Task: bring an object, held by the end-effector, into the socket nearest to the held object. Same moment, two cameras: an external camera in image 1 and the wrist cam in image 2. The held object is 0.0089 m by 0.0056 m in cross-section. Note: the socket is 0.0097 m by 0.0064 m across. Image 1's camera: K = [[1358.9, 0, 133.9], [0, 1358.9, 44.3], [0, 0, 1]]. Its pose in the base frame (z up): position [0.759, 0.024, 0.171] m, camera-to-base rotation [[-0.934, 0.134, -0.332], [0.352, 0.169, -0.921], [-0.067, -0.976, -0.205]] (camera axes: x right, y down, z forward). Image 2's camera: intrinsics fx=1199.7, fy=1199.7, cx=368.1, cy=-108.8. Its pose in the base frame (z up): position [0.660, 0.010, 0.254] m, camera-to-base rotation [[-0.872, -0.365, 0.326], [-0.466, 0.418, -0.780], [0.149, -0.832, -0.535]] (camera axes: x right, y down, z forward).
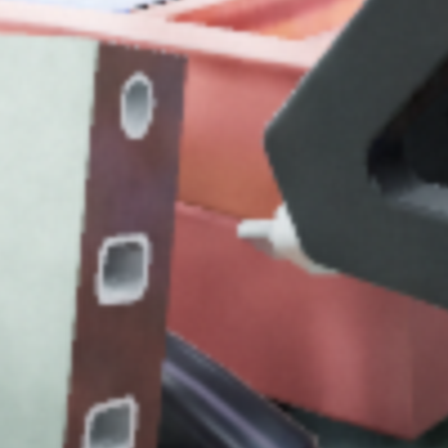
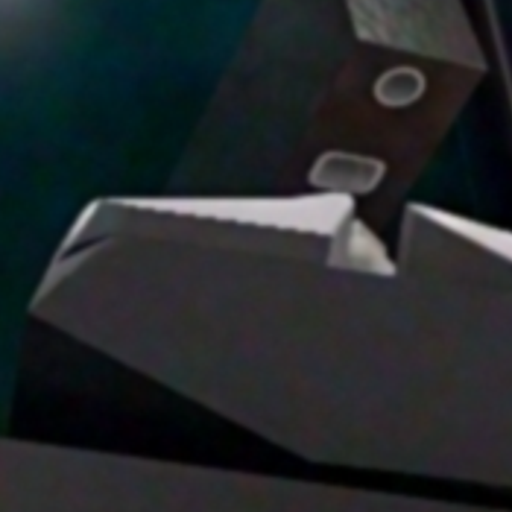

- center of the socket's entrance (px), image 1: [123, 269]
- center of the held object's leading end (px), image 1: [256, 240]
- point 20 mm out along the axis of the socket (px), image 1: [278, 291]
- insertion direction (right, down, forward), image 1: [-0.87, -0.04, 0.50]
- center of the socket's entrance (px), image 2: [346, 173]
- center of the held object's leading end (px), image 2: [367, 235]
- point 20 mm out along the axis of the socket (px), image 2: [371, 273]
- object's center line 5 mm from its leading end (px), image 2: [366, 256]
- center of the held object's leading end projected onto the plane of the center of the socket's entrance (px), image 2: [345, 146]
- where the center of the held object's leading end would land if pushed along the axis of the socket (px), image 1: [115, 222]
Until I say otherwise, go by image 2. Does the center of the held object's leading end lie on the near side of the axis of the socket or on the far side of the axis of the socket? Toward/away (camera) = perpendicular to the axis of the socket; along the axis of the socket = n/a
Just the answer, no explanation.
near side
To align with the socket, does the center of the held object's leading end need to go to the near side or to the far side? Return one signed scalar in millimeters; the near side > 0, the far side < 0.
-6.3
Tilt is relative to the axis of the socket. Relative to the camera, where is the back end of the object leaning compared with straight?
Toward the camera
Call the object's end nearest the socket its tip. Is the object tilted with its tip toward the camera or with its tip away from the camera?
It's tilted 18° with its tip away from the camera.
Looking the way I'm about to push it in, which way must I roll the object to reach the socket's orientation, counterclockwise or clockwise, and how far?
Counterclockwise, 25°.
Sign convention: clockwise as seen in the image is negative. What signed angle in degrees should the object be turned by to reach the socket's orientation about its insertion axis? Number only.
25
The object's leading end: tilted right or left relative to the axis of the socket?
right
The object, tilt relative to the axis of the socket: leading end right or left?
right
